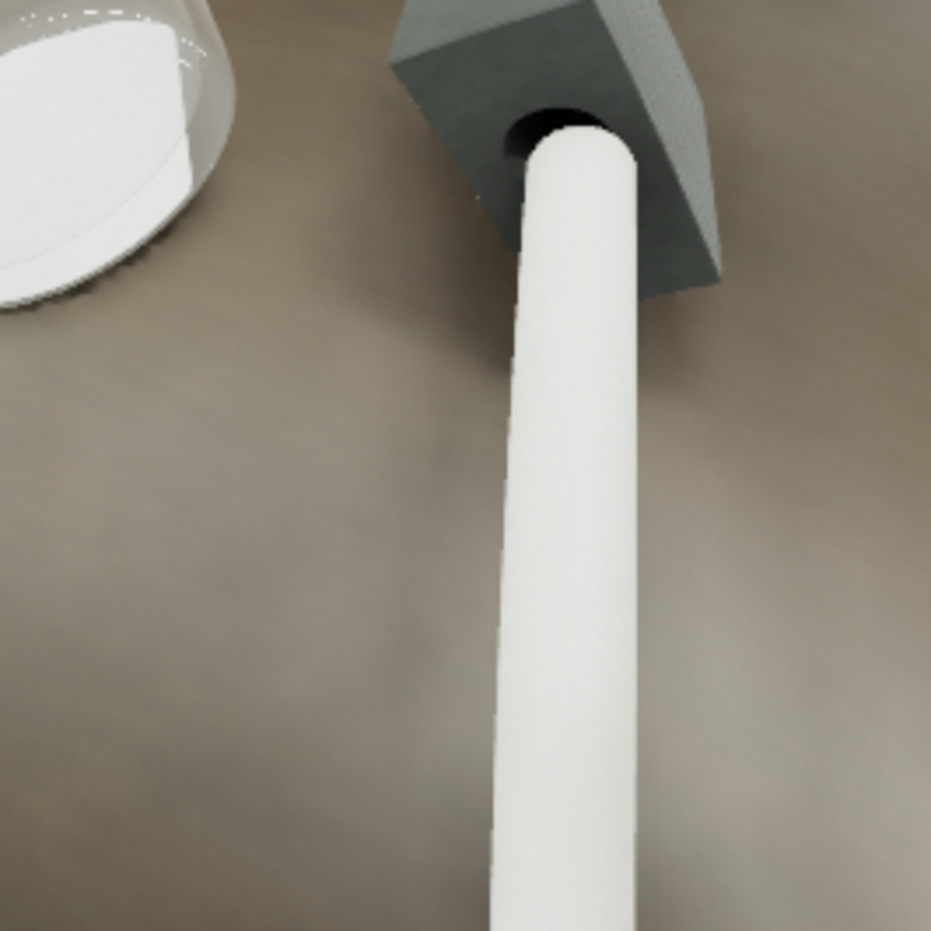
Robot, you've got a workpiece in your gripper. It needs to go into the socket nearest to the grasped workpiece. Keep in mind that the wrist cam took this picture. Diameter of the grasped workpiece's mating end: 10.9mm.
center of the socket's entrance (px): (559, 149)
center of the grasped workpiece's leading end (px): (582, 151)
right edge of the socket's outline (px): (616, 150)
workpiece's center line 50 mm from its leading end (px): (570, 506)
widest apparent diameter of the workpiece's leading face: 96 px
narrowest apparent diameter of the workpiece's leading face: 61 px
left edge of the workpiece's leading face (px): (533, 151)
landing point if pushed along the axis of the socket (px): (582, 145)
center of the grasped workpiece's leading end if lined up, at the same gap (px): (558, 155)
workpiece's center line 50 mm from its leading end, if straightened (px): (574, 443)
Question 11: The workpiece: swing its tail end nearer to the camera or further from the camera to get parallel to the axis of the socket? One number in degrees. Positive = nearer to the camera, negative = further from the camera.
10
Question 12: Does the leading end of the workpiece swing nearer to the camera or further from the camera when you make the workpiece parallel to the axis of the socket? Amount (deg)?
further, 10 deg
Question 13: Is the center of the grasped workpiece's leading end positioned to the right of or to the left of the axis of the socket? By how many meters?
right, 0.0023 m
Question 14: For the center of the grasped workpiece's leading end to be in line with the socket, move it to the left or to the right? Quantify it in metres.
left, 0.0023 m
